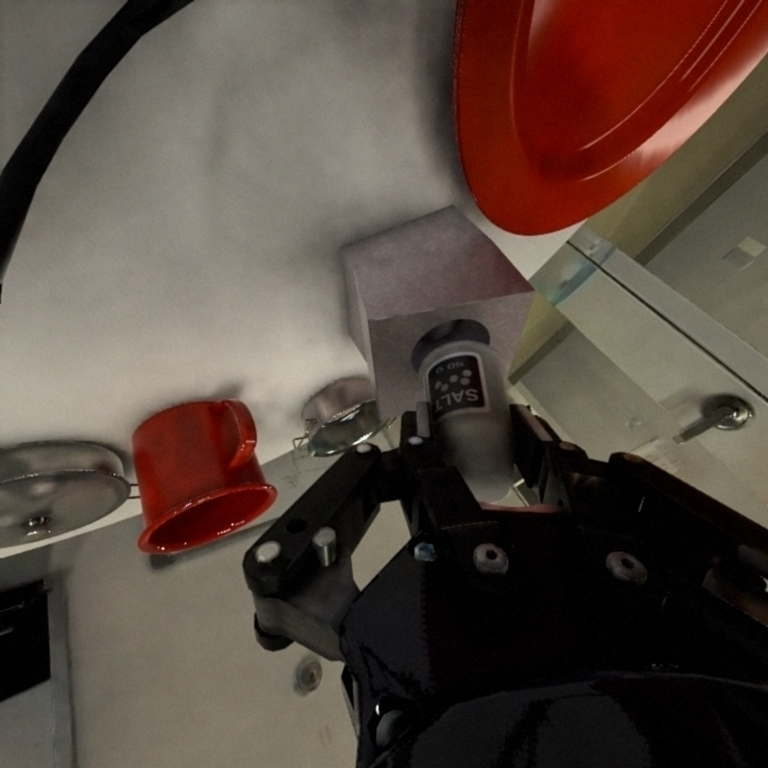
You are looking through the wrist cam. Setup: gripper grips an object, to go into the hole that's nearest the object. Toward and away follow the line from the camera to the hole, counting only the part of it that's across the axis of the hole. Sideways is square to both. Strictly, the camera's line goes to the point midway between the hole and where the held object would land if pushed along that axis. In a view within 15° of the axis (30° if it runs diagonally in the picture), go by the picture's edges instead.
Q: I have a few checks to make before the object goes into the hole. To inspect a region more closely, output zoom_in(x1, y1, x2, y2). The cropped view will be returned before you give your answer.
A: zoom_in(330, 240, 600, 510)
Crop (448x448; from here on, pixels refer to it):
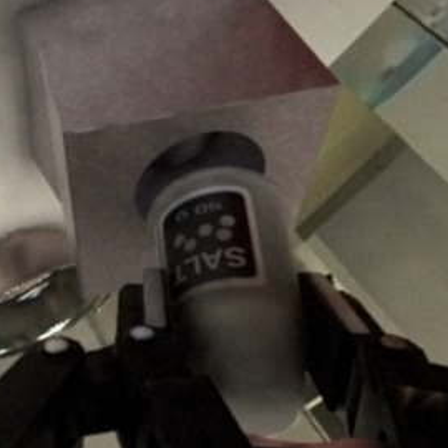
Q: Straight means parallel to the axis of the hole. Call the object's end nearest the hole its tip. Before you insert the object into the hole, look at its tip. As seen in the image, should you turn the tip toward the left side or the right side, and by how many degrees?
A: The left side, 12 degrees
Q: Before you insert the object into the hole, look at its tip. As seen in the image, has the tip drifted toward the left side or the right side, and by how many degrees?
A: The right side, 12 degrees
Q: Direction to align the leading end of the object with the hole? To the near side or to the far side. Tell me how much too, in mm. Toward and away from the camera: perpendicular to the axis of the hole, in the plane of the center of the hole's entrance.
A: far side, 0.4 mm
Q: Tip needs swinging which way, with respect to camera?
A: Toward the camera.
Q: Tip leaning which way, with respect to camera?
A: Away from the camera.
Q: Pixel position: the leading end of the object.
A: [217, 219]
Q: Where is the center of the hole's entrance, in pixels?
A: [200, 185]
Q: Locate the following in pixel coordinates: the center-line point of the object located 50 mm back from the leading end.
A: [236, 347]
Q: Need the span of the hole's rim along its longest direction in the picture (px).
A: 139 px
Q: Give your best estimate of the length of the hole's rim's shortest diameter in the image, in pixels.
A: 90 px
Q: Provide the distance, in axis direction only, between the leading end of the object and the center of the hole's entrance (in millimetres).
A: 16.9 mm
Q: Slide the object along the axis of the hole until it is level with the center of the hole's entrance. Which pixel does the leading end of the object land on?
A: [200, 184]
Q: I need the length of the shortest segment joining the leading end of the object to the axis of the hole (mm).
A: 0.5 mm
